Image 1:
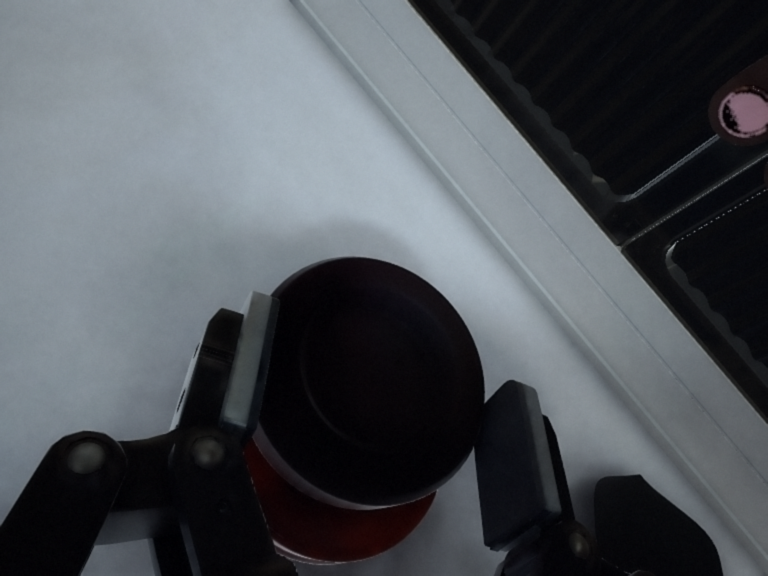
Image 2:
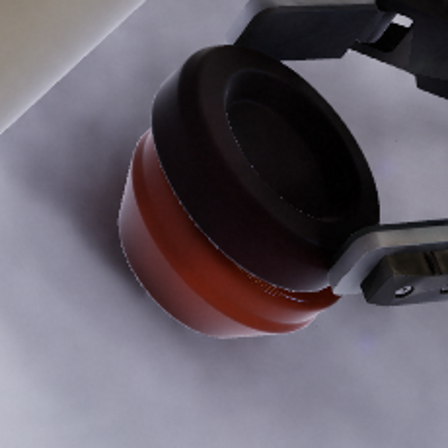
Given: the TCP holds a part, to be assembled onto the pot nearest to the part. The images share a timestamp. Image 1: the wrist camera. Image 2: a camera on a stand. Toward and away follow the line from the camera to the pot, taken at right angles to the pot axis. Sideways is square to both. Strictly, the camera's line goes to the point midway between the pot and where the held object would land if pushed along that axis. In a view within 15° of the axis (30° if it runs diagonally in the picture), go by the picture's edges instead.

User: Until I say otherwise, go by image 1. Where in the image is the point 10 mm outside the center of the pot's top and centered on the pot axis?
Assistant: [358, 422]
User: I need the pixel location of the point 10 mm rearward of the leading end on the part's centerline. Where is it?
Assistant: [371, 373]
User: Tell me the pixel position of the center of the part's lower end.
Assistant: [356, 384]
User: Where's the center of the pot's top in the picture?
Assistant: [343, 431]
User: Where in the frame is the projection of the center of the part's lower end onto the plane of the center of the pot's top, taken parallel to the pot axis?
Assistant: [348, 390]
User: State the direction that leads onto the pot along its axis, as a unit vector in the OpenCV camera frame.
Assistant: [-0.43, 0.42, 0.80]
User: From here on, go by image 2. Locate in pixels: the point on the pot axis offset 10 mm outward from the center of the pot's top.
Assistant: [287, 176]
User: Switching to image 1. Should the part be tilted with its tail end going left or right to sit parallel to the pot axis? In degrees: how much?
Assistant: 0.7° right
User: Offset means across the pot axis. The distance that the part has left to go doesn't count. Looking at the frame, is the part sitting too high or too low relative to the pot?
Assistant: Too high
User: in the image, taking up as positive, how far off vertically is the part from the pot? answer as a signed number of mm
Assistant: +11.8 mm
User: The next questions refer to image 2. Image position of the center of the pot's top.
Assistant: [261, 198]
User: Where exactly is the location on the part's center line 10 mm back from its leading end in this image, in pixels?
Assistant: [274, 161]
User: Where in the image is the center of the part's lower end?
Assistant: [247, 183]
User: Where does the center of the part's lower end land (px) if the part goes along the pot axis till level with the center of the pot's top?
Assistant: [231, 196]
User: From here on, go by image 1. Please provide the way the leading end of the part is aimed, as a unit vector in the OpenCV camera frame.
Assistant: [-0.42, 0.41, 0.81]
